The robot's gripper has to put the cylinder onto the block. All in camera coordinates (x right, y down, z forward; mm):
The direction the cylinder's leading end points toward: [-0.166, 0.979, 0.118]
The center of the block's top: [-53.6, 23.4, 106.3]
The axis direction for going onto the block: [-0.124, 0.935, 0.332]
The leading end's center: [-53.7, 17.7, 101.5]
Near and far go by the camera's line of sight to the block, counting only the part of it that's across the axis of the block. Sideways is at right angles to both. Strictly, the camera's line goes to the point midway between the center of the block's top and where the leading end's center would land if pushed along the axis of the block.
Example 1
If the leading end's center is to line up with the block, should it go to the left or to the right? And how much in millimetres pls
Right, 2.1 mm

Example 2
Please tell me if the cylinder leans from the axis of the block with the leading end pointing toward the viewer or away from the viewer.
Toward

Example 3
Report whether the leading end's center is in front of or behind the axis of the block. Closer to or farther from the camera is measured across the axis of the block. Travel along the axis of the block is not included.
In front

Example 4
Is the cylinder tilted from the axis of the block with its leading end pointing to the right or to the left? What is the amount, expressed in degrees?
Left, 8°
